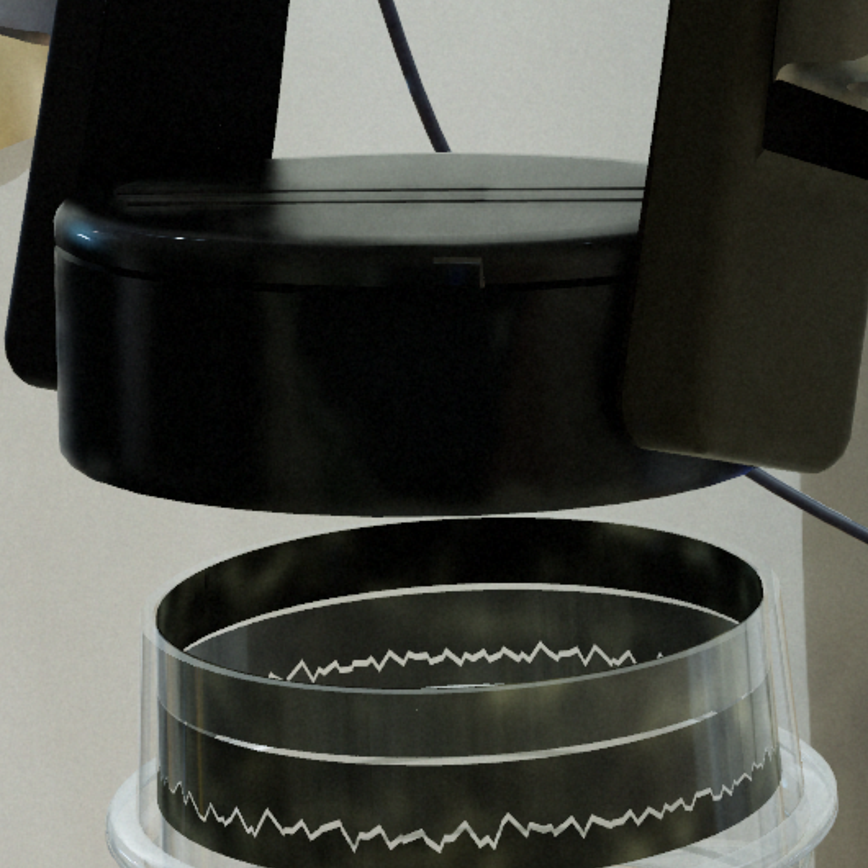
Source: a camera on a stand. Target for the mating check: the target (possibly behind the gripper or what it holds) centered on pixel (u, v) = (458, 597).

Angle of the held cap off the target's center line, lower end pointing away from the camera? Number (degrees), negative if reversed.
-3

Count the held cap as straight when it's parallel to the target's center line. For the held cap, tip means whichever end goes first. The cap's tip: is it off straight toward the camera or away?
Toward, by 3°.

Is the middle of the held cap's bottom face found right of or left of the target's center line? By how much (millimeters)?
2.5 mm left

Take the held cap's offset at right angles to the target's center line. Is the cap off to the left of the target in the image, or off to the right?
It's off to the left.

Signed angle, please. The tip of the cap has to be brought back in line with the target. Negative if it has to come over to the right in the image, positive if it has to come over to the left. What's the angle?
-3°

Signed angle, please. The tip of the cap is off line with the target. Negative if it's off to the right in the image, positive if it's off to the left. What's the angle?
3°

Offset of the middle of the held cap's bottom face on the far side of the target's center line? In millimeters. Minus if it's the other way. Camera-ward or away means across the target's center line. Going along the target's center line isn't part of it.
+4.9

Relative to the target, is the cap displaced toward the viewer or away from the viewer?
Away from the viewer

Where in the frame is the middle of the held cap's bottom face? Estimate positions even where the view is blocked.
[417, 446]

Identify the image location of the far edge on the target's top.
[452, 513]

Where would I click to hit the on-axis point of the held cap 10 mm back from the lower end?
[416, 316]

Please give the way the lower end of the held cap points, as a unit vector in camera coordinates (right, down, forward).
[0.02, 0.99, 0.15]

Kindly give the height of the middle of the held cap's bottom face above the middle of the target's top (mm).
10.7

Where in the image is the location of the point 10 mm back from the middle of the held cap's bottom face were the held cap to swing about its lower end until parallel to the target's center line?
[410, 318]

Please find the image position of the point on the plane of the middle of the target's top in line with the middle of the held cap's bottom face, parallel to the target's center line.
[425, 581]
